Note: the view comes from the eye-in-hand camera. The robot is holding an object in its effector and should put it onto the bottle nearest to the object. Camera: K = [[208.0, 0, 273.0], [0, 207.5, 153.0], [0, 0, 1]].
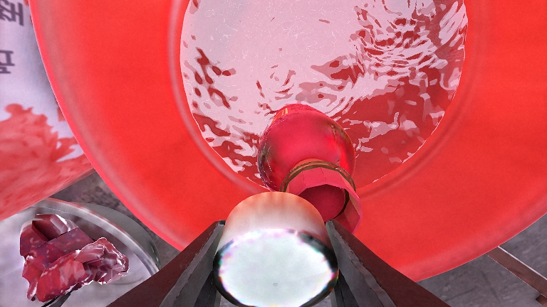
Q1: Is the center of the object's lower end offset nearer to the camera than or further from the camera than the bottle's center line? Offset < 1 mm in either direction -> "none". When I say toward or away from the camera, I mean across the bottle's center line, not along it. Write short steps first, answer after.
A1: Leading end at (274, 232), bottle at (323, 216)
Gap along the axis ≈ 12.5 mm
Pushed straight on, it lands at (275, 215)
Its miss has a component of 6.6 px nearer to the camera
Scale that way ≈ 1.63 px/mm
Offset = 6.6 / 1.63 = 4.0 mm
=> Nearer
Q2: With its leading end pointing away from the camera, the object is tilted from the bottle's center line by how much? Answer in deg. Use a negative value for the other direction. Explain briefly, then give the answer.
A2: Leading end at (274, 232)
20 mm back along its center line: (274, 272)
If it were straight, that would be at (273, 269)
The difference has a component of 3.2 px further from the camera
At about 2.05 px/mm, that's 3.2 / 2.05 = 1.6 mm
Its tail end leans asin(1.6 / 20) = 5° that way, so its leading end points nearer to the camera
=> -5
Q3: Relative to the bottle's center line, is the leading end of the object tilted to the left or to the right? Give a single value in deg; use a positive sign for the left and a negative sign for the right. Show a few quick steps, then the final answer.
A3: Leading end at (274, 232)
20 mm back along its center line: (274, 272)
If it were straight, that would be at (273, 269)
The difference has a component of 0.9 px to the right
At about 2.66 px/mm, that's 0.9 / 2.66 = 0.3 mm
Its tail end leans asin(0.3 / 20) = 1° that way, so its leading end points to the left
=> +1
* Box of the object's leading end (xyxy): [225, 190, 324, 266]
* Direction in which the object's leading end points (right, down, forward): [0.00, -0.40, 0.92]
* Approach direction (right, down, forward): [0.03, -0.33, 0.94]
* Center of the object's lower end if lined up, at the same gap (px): (328, 233)
